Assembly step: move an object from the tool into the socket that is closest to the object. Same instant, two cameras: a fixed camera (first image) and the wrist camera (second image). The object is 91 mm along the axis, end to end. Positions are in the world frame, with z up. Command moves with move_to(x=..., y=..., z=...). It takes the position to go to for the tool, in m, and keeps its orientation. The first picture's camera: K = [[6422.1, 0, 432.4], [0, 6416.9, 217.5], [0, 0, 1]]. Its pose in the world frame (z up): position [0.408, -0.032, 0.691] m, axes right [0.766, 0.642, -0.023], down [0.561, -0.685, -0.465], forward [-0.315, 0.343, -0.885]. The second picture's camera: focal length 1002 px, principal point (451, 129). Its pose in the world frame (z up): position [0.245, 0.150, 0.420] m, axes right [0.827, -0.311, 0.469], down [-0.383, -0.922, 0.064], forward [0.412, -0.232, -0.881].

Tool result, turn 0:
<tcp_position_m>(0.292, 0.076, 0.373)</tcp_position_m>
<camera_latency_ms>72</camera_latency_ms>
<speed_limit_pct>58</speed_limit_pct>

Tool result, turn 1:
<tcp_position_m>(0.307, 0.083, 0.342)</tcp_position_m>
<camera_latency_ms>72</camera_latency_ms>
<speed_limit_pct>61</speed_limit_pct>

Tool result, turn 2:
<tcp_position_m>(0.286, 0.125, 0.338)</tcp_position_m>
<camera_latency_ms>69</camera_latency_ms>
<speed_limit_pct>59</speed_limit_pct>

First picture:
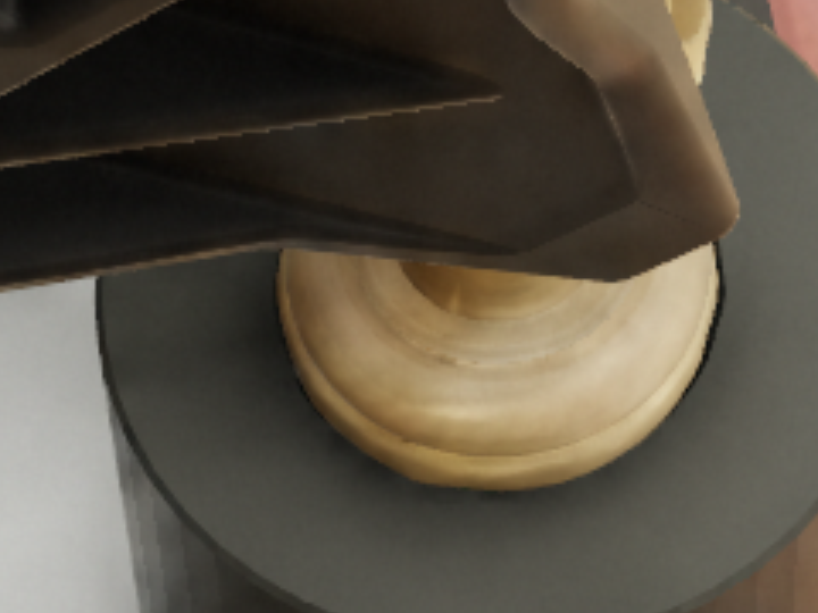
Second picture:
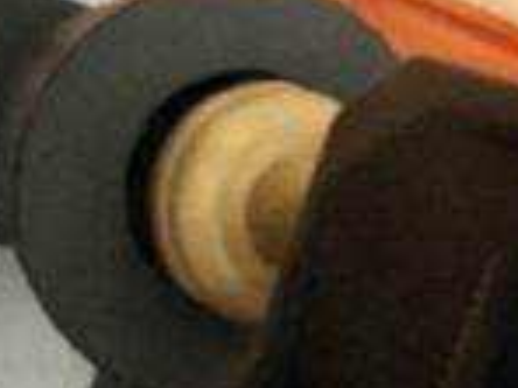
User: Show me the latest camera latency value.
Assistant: 69 ms

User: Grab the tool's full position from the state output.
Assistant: (0.286, 0.125, 0.338)

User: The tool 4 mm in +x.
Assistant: move_to(x=0.290, y=0.125, z=0.338)

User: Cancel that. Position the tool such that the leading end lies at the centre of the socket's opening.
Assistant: move_to(x=0.285, y=0.126, z=0.336)

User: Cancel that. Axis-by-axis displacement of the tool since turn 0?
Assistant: (-0.006, 0.049, -0.035)
